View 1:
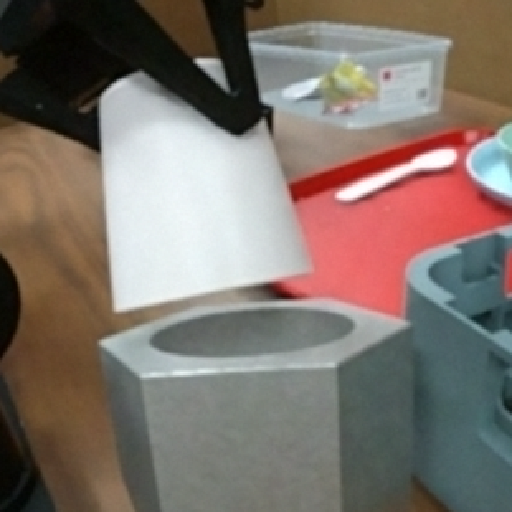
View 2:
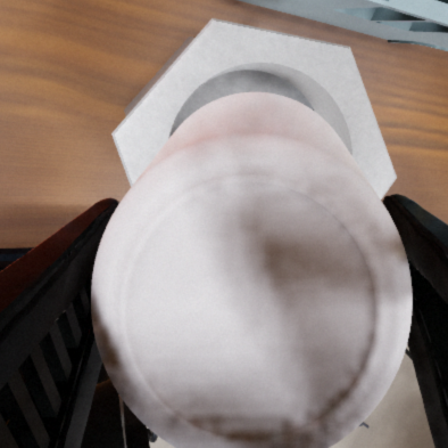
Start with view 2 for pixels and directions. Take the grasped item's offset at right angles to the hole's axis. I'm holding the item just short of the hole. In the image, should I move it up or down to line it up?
up
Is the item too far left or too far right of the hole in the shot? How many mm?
Left, 6.3 mm
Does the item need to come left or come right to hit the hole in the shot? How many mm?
Right, 6.3 mm
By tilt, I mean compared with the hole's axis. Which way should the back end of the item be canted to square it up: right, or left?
It should be canted right.
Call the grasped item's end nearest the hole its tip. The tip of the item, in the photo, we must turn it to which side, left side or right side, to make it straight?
left
